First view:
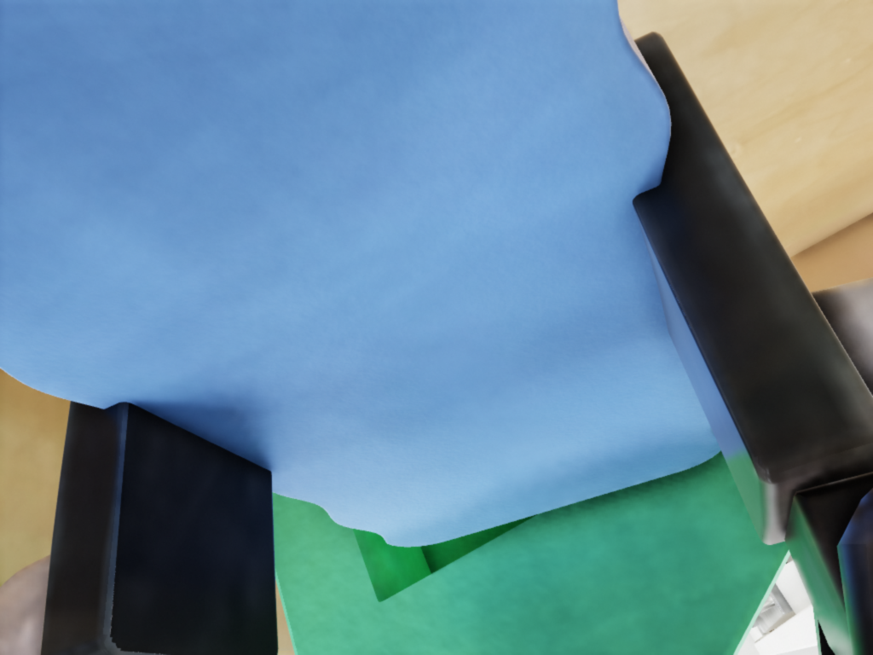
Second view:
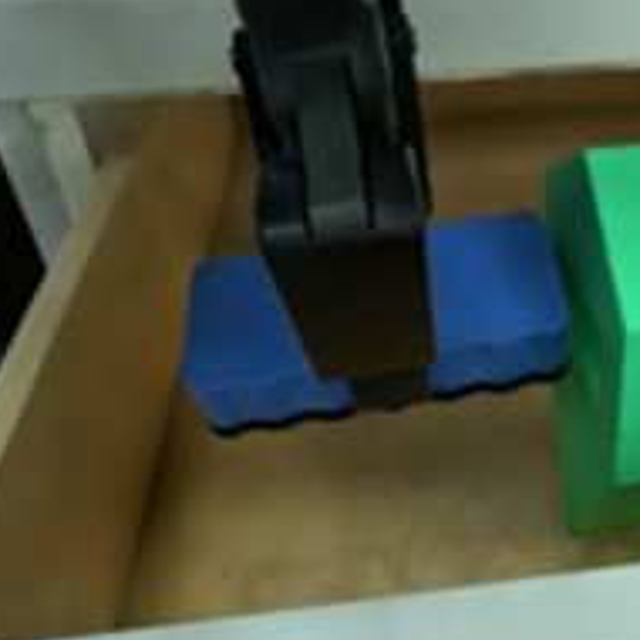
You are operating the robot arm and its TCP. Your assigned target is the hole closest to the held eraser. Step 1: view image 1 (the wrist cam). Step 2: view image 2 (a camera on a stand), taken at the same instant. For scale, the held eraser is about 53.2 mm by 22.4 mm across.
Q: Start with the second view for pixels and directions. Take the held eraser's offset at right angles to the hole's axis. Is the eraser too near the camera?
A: No
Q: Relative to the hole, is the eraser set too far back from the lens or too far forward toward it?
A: Too far back from the lens, 6.6 mm.
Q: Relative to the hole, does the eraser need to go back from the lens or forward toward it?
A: Forward toward the lens, 6.6 mm.
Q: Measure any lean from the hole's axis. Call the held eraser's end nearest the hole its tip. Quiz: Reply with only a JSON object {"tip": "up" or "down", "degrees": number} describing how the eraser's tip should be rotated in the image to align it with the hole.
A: {"tip": "down", "degrees": 3}
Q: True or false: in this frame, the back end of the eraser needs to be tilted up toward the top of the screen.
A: True
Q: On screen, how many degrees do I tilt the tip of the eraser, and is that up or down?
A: 3°, down
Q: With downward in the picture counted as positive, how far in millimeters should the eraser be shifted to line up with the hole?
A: +8.2 mm
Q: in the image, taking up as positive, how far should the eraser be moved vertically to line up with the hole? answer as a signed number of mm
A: -8.2 mm
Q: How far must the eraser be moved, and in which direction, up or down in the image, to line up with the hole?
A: 8.2 mm down
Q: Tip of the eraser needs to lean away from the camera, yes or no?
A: Yes
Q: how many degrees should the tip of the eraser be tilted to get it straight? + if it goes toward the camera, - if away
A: -3°
